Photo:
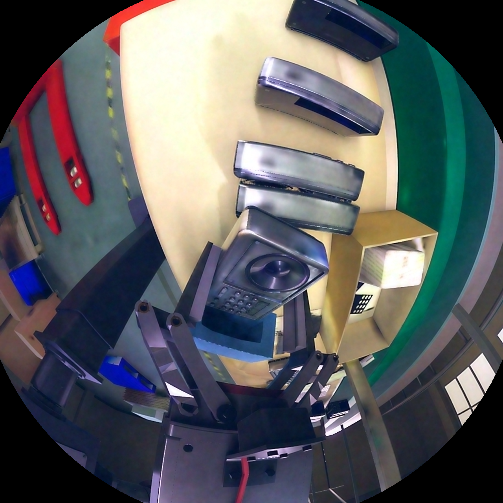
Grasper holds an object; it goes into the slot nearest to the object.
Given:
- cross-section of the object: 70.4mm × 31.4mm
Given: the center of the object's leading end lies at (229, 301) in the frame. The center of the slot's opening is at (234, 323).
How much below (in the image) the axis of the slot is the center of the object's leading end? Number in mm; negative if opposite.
-19

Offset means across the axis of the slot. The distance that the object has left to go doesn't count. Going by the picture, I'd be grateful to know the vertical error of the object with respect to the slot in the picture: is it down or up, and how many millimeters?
Up, 19 mm

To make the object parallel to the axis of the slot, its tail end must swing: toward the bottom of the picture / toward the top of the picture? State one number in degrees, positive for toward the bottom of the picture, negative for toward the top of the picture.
1

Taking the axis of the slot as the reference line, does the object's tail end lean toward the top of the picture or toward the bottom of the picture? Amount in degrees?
up, 1°

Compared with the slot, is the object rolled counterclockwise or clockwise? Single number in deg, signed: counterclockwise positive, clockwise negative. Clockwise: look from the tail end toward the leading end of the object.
2

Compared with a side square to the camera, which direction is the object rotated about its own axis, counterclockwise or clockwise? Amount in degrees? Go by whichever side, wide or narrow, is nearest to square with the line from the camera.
counterclockwise, 30°

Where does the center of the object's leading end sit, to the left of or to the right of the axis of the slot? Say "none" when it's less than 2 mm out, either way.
left

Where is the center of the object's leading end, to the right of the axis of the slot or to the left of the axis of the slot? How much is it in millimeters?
left, 12 mm

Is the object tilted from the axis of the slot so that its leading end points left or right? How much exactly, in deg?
right, 1°

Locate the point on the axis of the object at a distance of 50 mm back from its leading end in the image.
(251, 280)

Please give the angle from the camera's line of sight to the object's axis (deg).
31°

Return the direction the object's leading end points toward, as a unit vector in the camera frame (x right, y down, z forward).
[-0.45, 0.58, 0.68]

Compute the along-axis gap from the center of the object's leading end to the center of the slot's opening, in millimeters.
13 mm

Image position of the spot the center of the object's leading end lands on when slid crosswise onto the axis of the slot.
(239, 320)

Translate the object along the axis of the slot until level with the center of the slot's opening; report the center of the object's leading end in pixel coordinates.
(225, 305)
